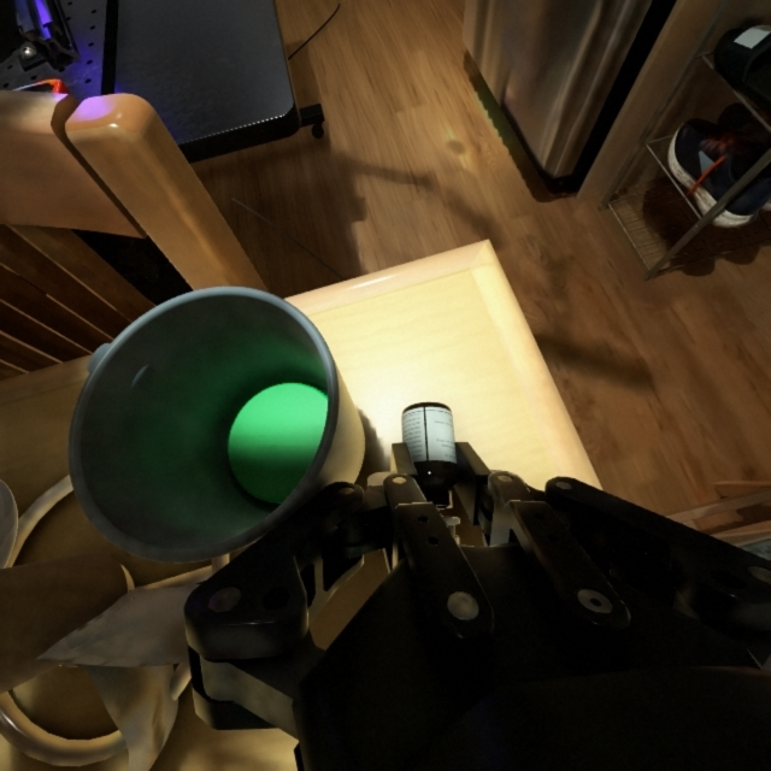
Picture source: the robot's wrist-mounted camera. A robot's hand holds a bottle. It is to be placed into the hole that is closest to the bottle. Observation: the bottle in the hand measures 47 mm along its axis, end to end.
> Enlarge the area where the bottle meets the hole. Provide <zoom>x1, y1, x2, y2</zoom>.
<zoom>320, 380, 520, 580</zoom>
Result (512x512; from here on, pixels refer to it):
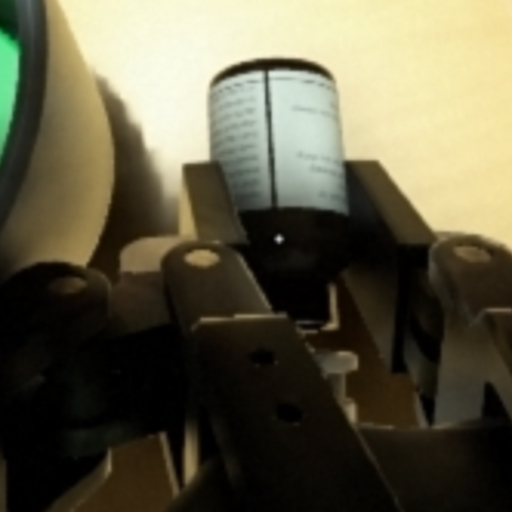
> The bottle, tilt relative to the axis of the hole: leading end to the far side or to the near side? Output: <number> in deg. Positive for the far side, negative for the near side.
-8
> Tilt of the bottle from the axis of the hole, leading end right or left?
right
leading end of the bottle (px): (287, 327)
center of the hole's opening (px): (287, 352)
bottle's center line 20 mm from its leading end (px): (279, 214)
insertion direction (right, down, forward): [-0.01, 0.95, -0.31]
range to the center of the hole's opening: 17.4 cm
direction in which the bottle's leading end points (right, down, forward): [0.01, 0.90, -0.44]
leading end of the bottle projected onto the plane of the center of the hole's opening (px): (288, 354)
